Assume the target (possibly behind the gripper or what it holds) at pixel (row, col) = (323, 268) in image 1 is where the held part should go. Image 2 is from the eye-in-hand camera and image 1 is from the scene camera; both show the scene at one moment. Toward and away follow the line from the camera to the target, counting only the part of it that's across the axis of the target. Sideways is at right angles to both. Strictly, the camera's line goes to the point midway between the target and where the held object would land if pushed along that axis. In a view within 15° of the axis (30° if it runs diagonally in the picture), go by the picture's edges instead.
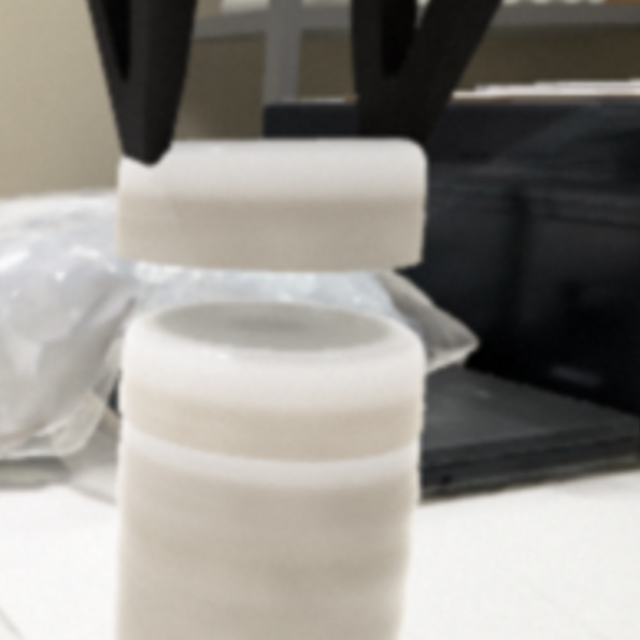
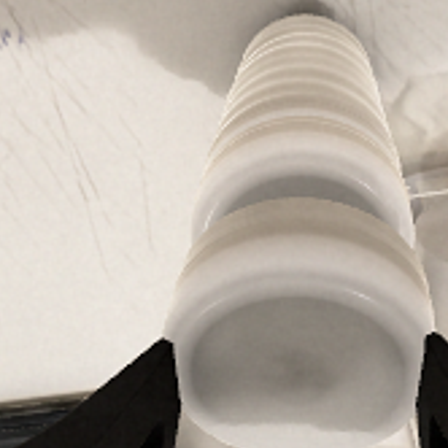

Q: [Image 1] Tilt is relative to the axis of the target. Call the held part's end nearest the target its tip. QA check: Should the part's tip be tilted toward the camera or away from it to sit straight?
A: The tip should be tilted 3° away from the camera.

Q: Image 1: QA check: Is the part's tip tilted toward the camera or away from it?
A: The tip is tilted 3° toward the camera.

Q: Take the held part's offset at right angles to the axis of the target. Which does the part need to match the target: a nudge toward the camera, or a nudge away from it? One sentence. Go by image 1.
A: It needs a nudge toward the camera.

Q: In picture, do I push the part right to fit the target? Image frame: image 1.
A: Yes
